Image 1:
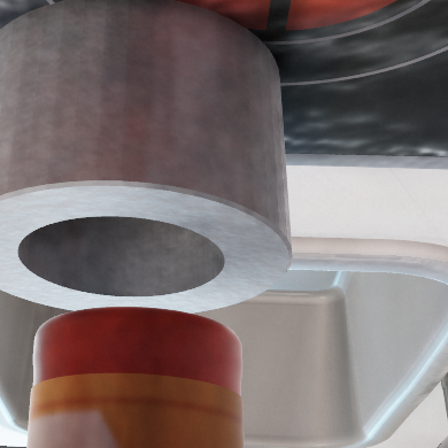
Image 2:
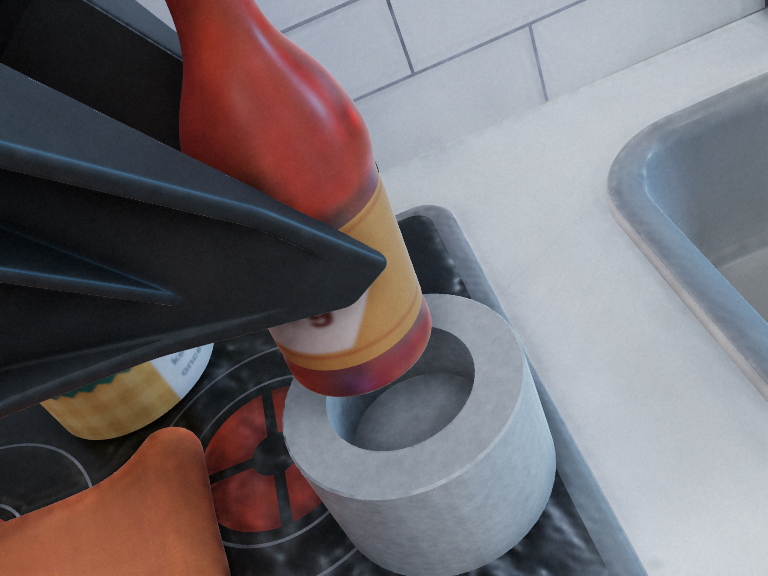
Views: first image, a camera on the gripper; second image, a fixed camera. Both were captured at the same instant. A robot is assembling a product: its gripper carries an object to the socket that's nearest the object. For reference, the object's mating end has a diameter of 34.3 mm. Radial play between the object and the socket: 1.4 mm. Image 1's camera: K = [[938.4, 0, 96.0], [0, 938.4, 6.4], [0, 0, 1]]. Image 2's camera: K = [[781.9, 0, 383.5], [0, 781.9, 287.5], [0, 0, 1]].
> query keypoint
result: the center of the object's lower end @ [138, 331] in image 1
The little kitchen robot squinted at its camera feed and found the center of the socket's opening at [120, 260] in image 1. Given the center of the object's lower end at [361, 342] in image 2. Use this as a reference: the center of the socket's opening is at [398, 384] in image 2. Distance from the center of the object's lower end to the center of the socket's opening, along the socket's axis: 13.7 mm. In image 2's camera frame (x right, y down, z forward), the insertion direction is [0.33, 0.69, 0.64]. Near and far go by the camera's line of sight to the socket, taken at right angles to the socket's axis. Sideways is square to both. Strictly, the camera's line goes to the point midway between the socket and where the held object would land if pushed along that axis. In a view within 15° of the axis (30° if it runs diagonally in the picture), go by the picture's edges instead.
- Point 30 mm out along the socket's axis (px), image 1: [113, 440]
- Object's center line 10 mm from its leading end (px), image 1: [136, 394]
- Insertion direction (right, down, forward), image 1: [0.06, -0.80, 0.60]
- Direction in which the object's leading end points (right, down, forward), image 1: [0.05, -0.83, 0.56]
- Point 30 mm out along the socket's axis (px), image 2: [354, 297]
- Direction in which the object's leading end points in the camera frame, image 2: [0.28, 0.71, 0.64]
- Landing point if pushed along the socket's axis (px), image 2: [381, 379]
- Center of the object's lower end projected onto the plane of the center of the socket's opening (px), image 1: [140, 252]

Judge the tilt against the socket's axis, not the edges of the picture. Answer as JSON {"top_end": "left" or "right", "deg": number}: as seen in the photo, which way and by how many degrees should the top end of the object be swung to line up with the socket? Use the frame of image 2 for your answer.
{"top_end": "left", "deg": 3}

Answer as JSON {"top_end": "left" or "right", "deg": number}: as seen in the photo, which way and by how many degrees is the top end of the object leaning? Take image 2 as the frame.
{"top_end": "right", "deg": 3}

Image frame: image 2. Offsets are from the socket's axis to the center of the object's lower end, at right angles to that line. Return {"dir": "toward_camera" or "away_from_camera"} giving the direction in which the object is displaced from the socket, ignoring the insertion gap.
{"dir": "away_from_camera"}

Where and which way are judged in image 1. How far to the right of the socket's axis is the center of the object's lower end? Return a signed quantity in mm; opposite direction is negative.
3.5
